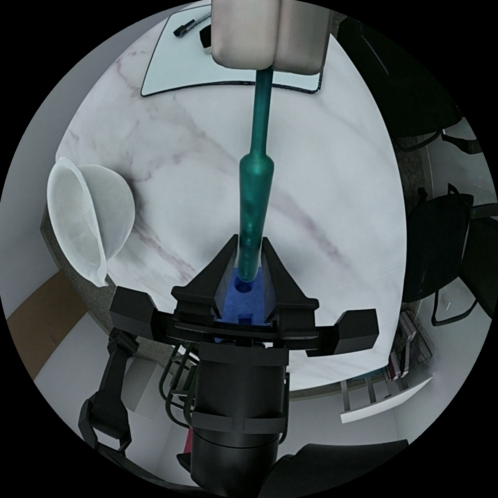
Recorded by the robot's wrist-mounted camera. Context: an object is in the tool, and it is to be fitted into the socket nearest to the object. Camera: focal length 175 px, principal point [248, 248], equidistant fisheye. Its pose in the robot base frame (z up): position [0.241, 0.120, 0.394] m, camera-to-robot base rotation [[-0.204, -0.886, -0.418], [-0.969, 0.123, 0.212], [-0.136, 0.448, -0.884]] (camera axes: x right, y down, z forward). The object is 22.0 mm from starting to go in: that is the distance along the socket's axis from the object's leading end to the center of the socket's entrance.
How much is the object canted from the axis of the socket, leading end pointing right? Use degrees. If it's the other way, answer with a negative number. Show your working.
Leading end at [246, 274]
50 mm back along its center line: [248, 254]
If it were straight, that would be at [249, 254]
The difference has a component of 0.8 px left
At about 1.0 px/mm, that's 0.8 / 1.0 = 0.8 mm
Its tail end leans asin(0.8 / 50) = 1° that way, so its leading end points right
So: 1
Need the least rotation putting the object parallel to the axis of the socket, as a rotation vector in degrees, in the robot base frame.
[0, 0, -1]
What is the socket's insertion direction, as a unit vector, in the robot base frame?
[-0.81, 0.31, -0.50]
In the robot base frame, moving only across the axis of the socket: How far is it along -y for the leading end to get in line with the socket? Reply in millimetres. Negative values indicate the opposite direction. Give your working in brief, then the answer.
Move right ≈ -2.6 mm, along [-0.31, -0.95, -0.08]
Move to the far side ≈ -3.5 mm, along [0.50, -0.08, -0.86]
y: -2.6 × -0.95 + -3.5 × -0.08 = 2.8 mm
So: -2.8
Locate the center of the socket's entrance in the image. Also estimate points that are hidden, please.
[243, 283]
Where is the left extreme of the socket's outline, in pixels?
[233, 282]
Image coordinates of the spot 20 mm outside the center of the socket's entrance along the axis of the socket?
[244, 277]
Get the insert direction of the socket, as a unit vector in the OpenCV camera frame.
[-0.06, 0.54, 0.84]
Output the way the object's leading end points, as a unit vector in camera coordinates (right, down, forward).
[-0.05, 0.54, 0.84]
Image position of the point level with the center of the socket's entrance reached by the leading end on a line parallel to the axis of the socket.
[246, 281]
